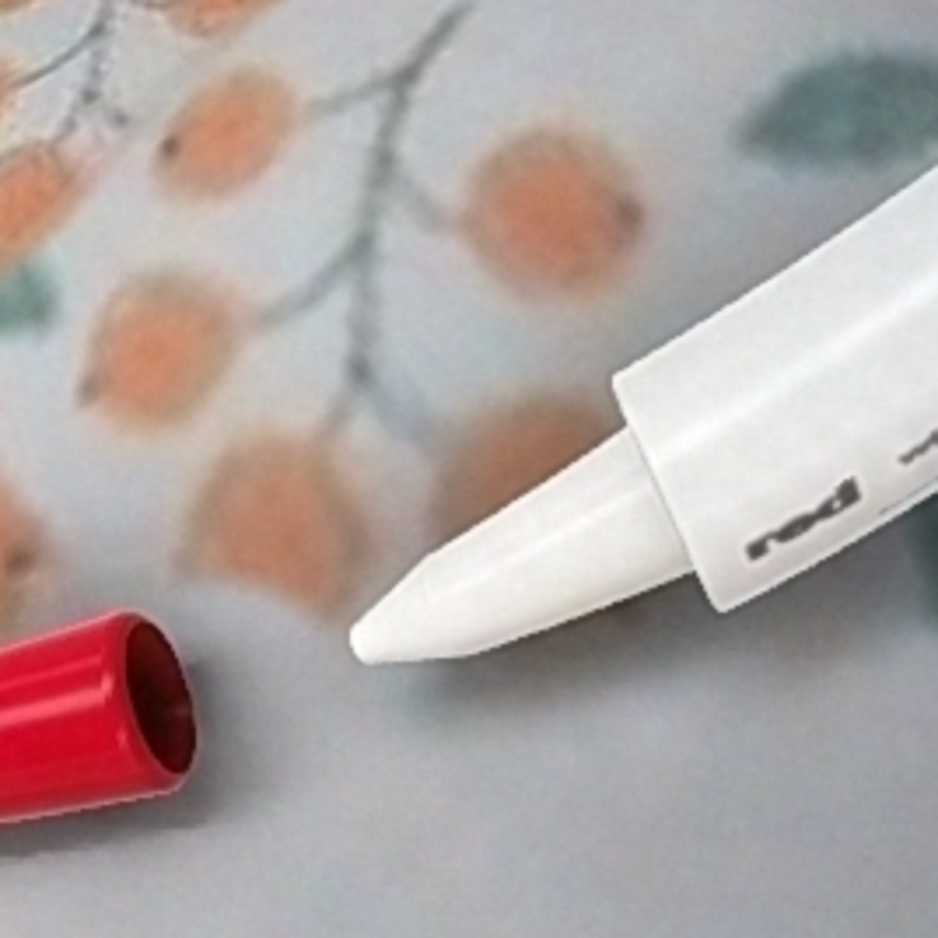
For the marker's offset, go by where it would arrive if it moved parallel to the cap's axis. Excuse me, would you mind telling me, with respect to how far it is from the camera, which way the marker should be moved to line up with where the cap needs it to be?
Farther from the camera
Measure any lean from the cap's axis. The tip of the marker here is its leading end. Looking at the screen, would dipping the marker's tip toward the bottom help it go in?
No
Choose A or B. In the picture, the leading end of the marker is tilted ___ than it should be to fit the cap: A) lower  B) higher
A
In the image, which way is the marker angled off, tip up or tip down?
Tip down
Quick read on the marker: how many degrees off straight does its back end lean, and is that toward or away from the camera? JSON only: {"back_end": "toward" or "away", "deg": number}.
{"back_end": "toward", "deg": 15}
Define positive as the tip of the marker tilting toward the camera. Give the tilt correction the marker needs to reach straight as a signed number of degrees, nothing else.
15
